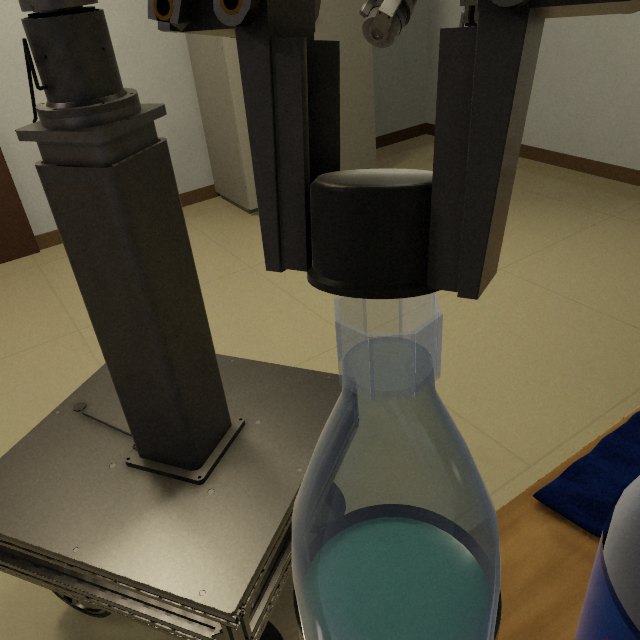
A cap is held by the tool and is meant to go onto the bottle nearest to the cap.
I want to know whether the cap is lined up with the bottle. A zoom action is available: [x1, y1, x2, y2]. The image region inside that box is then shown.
[290, 150, 590, 450]
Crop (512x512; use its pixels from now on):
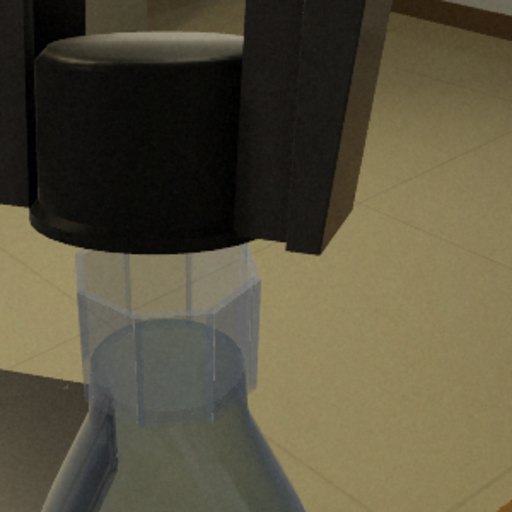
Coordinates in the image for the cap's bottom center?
(151, 215)
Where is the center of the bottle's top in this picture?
(165, 265)
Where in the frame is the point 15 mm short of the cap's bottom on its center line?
(152, 118)
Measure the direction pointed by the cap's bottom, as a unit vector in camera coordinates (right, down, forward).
[0.03, 0.94, 0.35]
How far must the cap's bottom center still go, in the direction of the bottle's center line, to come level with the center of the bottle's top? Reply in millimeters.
11 mm
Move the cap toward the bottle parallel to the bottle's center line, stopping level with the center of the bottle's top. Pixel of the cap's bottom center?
(154, 277)
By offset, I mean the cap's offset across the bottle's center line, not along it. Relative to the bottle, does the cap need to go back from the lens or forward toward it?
Back from the lens, 4 mm.
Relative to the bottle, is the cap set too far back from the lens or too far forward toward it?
Too far forward toward the lens, 4 mm.
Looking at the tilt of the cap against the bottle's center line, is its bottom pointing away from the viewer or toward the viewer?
toward
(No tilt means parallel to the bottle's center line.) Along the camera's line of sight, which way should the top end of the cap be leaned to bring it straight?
Toward the camera
